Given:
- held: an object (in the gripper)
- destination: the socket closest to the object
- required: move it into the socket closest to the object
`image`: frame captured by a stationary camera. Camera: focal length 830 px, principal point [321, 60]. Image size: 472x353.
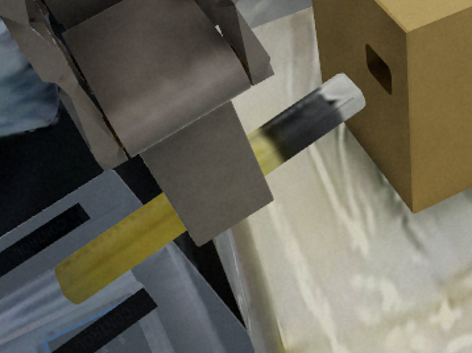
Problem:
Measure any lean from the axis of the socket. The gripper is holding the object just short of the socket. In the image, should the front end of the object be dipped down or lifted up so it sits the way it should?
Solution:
down
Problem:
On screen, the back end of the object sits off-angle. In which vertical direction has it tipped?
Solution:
Down
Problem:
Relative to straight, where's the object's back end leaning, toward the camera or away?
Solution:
It's leaning away from the camera.
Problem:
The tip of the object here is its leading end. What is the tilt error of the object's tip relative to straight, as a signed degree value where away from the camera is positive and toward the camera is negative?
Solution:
-7°
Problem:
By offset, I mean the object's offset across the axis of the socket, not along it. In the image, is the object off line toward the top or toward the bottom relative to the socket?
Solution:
Toward the bottom
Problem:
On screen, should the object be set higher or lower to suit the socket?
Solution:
higher
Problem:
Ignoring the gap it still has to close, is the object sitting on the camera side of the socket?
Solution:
Yes
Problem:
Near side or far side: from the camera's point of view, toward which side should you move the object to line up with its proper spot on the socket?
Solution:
Far side
